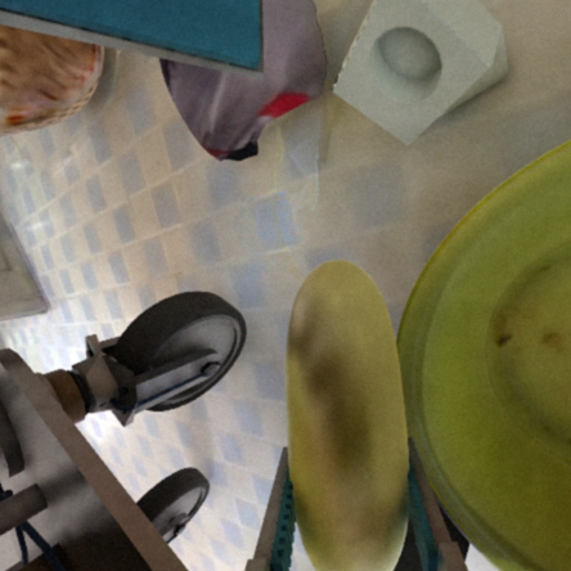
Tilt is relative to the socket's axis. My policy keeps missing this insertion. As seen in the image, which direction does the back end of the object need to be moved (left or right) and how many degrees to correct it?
Left, 22 degrees
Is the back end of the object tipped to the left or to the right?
right
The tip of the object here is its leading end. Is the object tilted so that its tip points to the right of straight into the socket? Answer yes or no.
no
